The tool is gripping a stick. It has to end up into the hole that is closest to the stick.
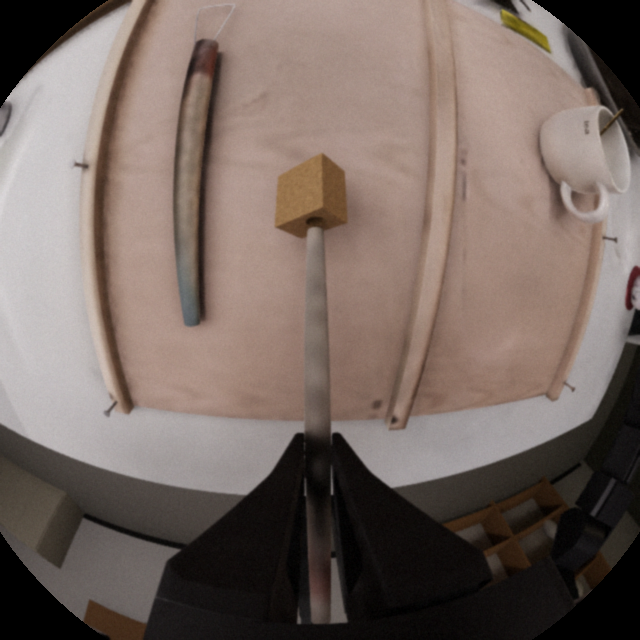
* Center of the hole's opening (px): (315,221)
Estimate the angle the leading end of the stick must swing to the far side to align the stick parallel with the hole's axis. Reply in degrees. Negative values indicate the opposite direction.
-8
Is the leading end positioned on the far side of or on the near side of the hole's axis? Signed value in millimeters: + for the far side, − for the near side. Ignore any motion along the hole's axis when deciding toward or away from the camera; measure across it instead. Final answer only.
+4
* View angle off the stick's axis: 56 degrees
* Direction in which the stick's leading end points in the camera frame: [-0.01, -0.97, 0.25]
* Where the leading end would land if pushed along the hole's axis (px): (315,225)
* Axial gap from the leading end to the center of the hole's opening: 3 mm
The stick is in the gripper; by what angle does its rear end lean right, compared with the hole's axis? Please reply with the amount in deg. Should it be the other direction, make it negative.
0
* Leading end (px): (315,231)
